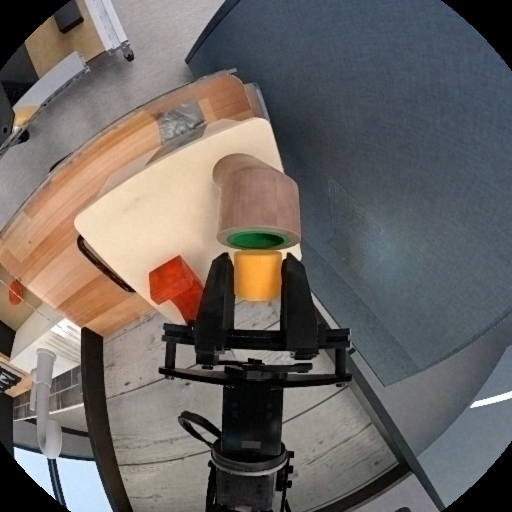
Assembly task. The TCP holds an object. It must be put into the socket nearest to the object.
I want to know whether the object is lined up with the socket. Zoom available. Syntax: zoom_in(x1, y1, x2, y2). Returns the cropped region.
zoom_in(210, 210, 320, 320)
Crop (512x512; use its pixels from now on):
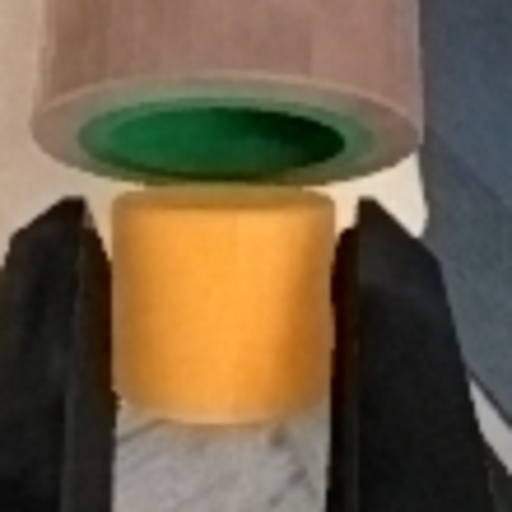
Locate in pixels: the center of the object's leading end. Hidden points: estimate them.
[222, 194]
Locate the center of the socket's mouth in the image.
[225, 145]
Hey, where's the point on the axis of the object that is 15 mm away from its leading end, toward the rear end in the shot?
[223, 314]
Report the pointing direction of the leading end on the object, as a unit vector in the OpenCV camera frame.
[0.00, -0.99, -0.14]
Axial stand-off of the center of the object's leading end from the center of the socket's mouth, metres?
0.0048 m
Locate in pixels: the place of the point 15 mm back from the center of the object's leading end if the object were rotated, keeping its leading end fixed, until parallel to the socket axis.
[220, 317]
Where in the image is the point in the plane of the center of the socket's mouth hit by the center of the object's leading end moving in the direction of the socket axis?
[223, 156]
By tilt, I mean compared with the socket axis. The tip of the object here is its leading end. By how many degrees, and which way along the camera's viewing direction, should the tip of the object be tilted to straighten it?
21° away from the camera
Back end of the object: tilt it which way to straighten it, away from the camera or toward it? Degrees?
Toward the camera, 21°
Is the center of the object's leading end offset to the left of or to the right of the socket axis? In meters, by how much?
Left, 0.0003 m
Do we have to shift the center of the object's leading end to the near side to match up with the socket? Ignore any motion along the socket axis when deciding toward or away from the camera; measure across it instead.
Yes
